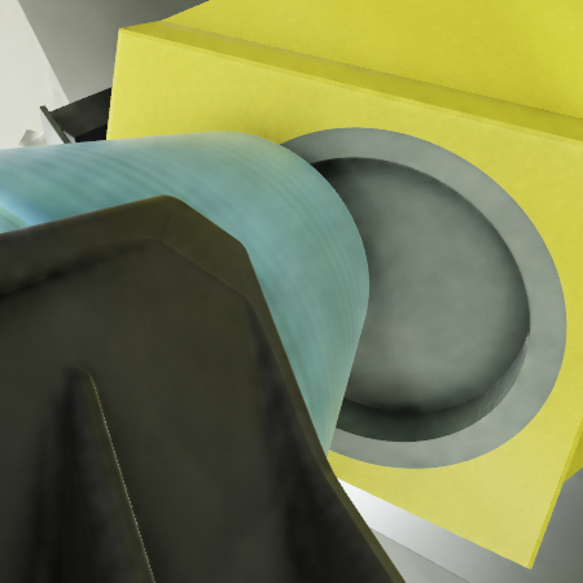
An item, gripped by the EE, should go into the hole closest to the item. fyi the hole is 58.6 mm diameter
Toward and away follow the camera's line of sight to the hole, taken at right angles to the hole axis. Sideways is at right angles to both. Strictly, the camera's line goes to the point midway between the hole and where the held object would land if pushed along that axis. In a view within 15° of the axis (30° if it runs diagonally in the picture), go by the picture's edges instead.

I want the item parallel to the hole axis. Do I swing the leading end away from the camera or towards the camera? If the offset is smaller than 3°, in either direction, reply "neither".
neither
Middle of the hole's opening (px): [364, 303]
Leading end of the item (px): [236, 262]
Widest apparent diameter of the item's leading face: 275 px
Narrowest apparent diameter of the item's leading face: 230 px
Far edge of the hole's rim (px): [283, 394]
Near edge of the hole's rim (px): [461, 195]
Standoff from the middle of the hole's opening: 4.8 mm
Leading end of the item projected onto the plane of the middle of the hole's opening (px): [245, 254]
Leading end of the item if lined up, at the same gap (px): [358, 313]
